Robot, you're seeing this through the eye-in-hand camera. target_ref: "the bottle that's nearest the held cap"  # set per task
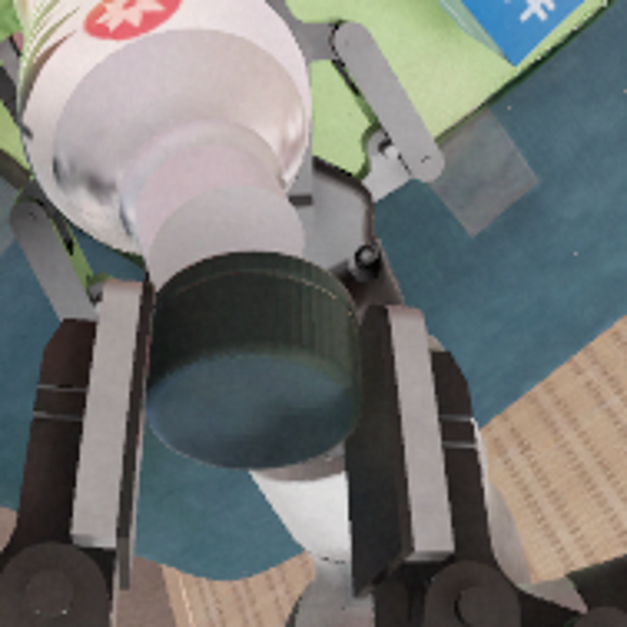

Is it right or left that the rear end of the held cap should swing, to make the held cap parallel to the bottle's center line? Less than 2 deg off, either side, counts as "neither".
right
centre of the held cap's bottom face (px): (252, 323)
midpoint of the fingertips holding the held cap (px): (255, 364)
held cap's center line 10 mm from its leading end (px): (253, 376)
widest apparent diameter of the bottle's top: 161 px
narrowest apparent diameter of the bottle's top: 125 px
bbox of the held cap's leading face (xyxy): [148, 248, 357, 384]
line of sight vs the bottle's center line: 39 deg
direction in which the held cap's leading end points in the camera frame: [-0.04, -0.82, 0.57]
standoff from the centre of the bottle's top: 17 mm
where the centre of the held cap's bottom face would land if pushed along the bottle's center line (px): (225, 258)
